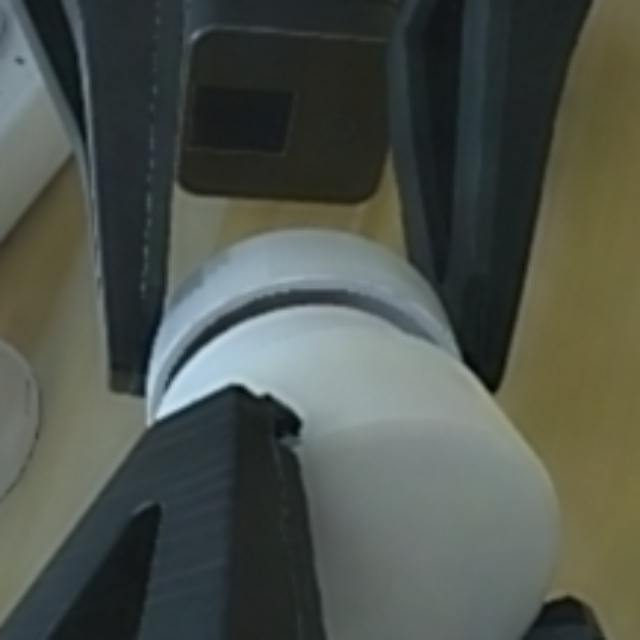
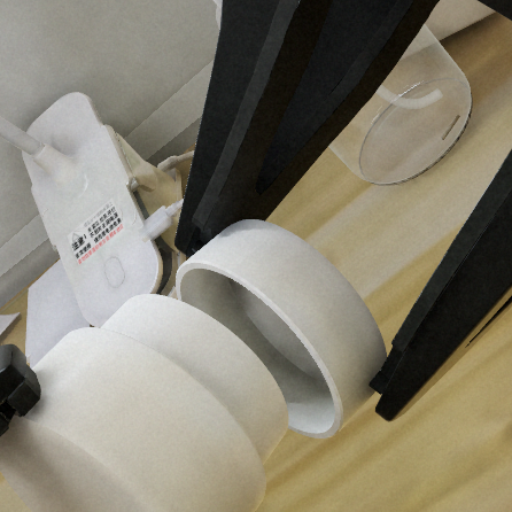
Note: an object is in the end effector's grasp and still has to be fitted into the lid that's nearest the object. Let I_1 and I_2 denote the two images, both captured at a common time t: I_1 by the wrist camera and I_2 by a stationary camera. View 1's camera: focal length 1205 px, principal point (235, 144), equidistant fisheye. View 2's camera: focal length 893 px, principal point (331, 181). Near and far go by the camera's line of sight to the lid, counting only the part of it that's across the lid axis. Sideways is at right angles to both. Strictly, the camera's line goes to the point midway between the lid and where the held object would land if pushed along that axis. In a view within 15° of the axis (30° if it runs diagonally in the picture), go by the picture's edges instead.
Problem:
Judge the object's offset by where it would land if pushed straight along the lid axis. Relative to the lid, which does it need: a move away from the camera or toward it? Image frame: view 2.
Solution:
away

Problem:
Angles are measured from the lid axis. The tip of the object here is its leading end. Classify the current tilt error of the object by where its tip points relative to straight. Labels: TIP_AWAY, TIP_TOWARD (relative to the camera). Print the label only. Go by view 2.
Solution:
TIP_AWAY

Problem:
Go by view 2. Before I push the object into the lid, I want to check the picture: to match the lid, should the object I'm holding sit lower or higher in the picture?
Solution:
lower

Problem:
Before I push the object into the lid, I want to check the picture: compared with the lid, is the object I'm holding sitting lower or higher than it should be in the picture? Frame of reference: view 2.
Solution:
higher

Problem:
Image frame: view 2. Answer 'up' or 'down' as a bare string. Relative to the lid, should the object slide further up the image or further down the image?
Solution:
down

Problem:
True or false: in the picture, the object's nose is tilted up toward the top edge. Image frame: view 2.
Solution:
True

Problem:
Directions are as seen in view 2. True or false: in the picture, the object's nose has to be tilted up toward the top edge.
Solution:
False
